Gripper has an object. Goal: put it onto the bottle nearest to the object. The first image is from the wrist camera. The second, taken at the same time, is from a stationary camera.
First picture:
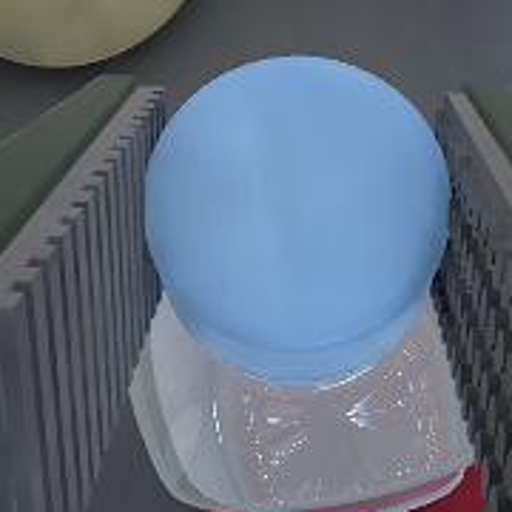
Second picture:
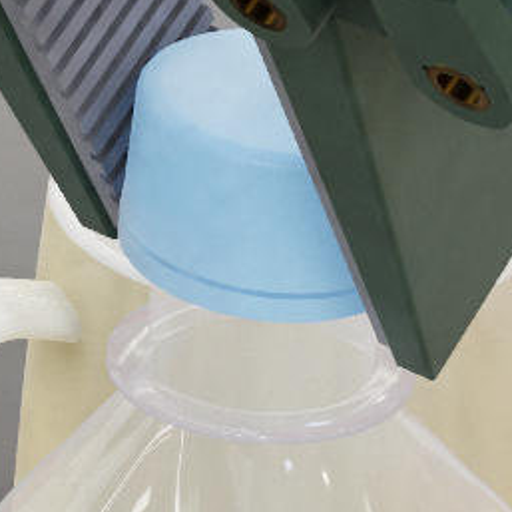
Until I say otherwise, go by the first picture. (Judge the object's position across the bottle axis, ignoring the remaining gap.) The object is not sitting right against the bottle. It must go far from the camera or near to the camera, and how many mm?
Far from the camera, by 1.9 mm.

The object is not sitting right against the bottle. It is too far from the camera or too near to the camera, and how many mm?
Too near to the camera, by 1.9 mm.

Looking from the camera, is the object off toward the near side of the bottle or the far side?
Near side

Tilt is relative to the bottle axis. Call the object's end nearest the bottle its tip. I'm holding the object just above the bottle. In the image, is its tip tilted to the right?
No

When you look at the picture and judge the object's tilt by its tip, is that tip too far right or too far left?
The tip is too far left.

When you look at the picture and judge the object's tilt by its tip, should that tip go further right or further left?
The tip should go further right.
